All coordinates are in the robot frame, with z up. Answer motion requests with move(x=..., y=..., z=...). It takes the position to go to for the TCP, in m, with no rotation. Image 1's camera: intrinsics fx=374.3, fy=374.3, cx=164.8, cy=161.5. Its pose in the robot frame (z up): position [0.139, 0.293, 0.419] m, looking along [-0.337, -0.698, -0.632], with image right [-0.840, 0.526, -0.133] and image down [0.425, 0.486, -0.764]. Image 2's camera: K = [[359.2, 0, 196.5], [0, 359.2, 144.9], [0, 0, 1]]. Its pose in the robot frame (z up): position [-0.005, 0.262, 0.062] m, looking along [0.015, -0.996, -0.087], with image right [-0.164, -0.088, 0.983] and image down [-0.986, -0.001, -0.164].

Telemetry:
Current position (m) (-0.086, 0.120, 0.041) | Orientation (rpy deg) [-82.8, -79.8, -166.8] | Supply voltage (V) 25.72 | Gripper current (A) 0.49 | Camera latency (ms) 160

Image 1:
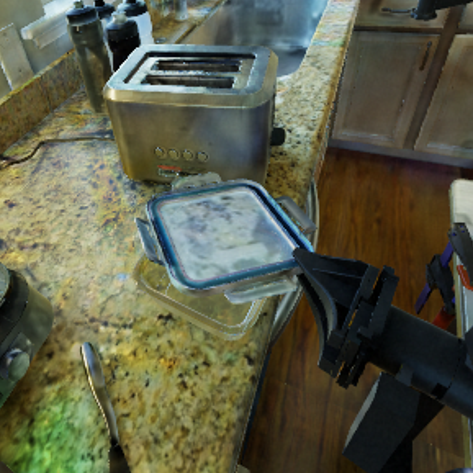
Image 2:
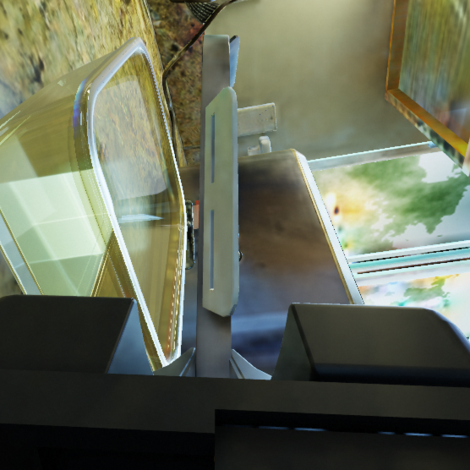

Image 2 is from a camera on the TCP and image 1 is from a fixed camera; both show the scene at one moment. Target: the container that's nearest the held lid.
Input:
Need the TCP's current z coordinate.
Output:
0.041 m
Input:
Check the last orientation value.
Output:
[-82.8, -79.8, -166.8]
